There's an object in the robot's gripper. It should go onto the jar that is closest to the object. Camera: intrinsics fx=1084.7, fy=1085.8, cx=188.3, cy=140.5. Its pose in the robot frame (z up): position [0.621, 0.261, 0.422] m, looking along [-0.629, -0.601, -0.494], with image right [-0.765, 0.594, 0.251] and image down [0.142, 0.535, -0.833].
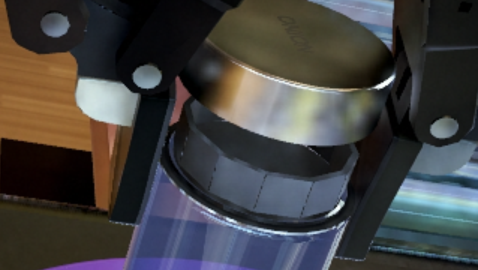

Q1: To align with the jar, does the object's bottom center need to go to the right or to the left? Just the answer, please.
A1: Right

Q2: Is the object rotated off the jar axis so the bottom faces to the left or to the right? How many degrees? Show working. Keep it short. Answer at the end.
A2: Bottom at (277, 88)
10 mm back along its center line: (291, 46)
If it were straight, that would be at (292, 46)
The difference has a component of 0.7 px to the left
At about 4.93 px/mm, that's 0.7 / 4.93 = 0.1 mm
Its tail end leans asin(0.1 / 10) = 1° that way, so its bottom points to the right
So: Right, 1°

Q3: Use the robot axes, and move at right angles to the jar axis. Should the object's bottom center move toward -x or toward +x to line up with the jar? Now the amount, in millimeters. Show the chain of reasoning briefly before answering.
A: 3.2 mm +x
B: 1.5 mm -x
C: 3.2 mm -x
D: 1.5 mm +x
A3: Move to the right ≈ 1.4 mm, along [-0.63, 0.77, 0.00]
Move further from the camera ≈ -5.3 mm, along [-0.77, -0.63, 0.00]
x: 1.4 × -0.63 + -5.3 × -0.77 = 3.2 mm
So: A

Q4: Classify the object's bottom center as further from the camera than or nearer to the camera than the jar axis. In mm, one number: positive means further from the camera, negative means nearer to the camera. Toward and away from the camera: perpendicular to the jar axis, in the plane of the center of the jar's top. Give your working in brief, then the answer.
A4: Bottom at (277, 88), jar at (271, 128)
Gap along the axis ≈ 6.5 mm
Pushed straight on, it lands at (268, 115)
Its miss has a component of 11.8 px further from the camera
Scale that way ≈ 2.21 px/mm
Offset = 11.8 / 2.21 = 5.3 mm
So: 5.3

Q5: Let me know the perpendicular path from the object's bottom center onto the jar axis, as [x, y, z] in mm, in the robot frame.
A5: [3.2, 4.5, 0.0]

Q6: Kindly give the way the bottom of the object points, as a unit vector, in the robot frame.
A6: [-0.01, 0.01, -1.00]

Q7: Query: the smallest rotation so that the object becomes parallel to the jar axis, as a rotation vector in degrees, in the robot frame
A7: [0, -1, 0]
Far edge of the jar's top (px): (283, 91)
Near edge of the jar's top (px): (257, 171)
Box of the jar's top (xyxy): [184, 82, 357, 180]
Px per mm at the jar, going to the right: 4.9
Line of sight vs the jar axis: 62°
